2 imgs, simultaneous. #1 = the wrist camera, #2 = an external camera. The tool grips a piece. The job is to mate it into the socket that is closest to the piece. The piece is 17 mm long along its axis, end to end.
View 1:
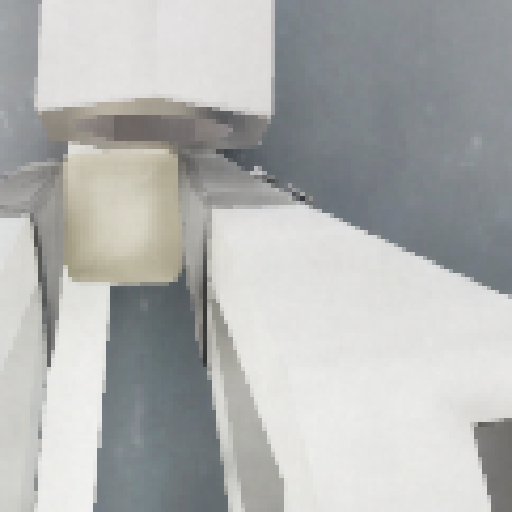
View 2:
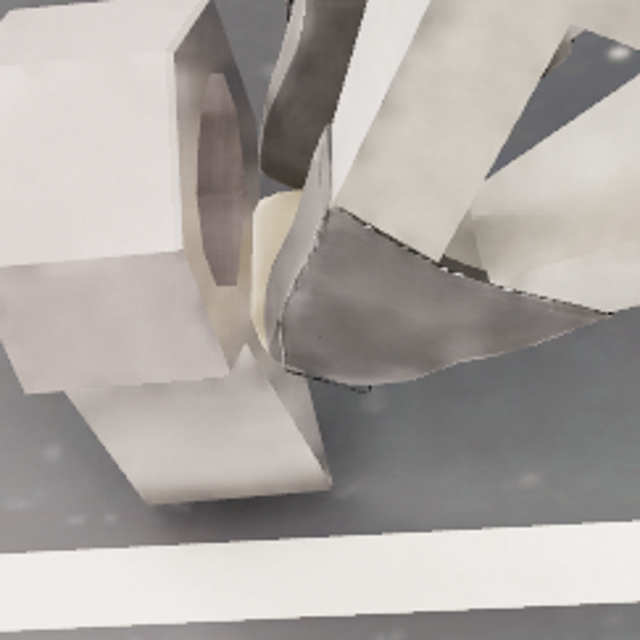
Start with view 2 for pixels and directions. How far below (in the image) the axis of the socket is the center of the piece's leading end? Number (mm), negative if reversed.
8.3

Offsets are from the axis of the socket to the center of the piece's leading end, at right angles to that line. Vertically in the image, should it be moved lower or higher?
Higher

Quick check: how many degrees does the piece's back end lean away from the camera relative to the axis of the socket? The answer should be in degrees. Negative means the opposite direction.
3

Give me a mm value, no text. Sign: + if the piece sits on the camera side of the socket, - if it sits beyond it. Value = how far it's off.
-3.1

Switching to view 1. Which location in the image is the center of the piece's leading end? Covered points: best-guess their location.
(121, 153)

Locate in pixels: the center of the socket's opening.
(153, 129)

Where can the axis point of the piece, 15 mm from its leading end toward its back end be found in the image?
(124, 265)

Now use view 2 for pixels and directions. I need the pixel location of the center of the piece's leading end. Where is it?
(257, 277)

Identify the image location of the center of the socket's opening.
(221, 182)

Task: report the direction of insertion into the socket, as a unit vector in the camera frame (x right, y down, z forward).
[-0.99, 0.09, 0.08]

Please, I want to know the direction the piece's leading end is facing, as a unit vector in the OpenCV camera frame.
[-0.99, 0.13, 0.03]

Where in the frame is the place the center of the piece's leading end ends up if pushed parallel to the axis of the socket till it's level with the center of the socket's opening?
(239, 279)

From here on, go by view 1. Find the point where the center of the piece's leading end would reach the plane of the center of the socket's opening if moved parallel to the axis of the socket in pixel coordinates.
(121, 141)

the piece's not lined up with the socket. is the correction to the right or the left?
to the right

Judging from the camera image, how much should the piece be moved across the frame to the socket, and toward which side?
4.1 mm toward the right
